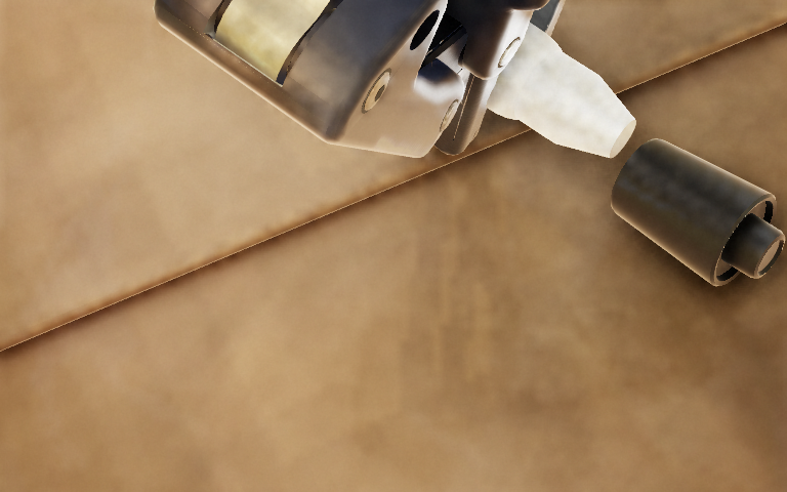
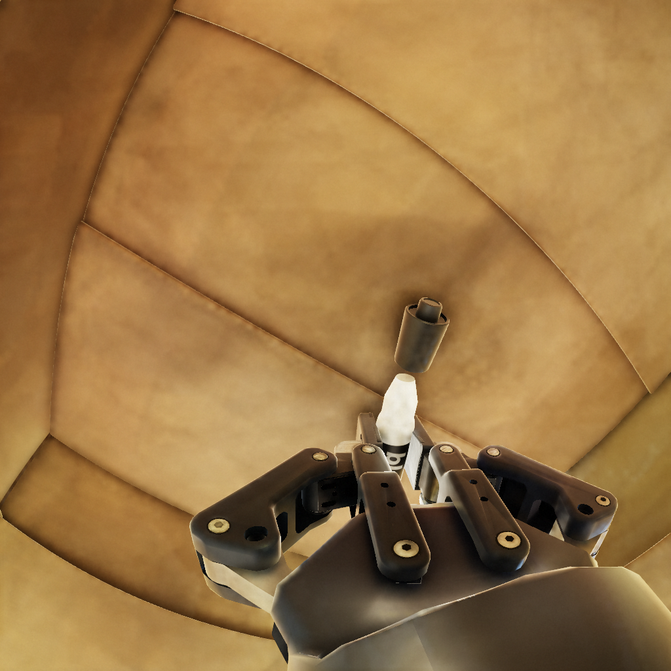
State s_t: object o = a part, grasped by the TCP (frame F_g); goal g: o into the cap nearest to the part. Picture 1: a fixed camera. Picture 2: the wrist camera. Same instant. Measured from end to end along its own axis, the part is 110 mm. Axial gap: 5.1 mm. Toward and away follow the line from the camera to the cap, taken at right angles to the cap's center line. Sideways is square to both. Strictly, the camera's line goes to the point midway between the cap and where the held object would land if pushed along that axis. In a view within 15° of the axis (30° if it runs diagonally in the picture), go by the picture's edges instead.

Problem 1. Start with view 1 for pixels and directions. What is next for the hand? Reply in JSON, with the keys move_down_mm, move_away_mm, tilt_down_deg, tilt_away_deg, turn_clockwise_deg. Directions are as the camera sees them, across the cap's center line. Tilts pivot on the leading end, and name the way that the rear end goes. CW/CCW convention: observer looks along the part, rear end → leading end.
{"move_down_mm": 4.2, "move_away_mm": 2.9, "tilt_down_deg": 2, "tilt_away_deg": 11, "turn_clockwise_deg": 0}
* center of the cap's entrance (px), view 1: (638, 176)
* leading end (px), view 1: (622, 139)
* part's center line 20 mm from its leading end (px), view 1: (532, 80)
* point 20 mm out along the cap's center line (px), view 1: (552, 123)
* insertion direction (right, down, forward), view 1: [0.70, 0.51, -0.49]
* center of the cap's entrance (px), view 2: (411, 362)
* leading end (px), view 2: (405, 377)
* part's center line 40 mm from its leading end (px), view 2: (388, 454)
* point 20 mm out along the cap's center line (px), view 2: (398, 398)
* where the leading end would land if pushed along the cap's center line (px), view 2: (408, 367)
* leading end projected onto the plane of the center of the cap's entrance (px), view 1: (645, 152)
